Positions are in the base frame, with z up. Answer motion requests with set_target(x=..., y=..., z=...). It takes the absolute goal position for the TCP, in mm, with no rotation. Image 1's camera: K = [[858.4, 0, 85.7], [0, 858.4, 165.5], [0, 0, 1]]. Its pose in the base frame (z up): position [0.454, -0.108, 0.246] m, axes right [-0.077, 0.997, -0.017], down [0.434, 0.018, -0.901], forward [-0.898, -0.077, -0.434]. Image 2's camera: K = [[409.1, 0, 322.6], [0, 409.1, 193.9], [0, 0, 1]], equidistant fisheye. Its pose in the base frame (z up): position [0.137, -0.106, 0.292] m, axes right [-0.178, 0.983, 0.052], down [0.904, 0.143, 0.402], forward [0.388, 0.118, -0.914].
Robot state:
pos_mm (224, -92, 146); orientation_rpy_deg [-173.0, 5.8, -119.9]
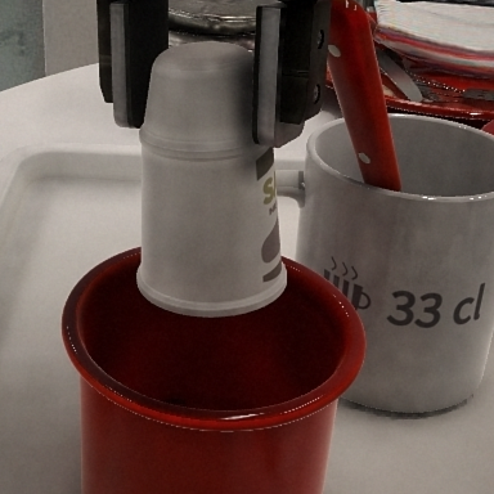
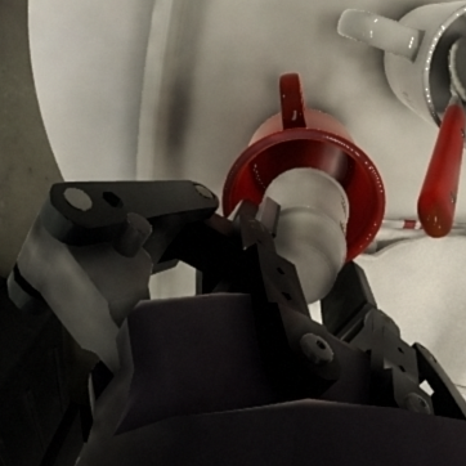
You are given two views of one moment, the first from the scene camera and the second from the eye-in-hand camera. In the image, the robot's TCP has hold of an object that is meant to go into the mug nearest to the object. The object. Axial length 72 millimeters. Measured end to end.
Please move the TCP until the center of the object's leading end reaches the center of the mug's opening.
set_target(x=229, y=-92, z=136)
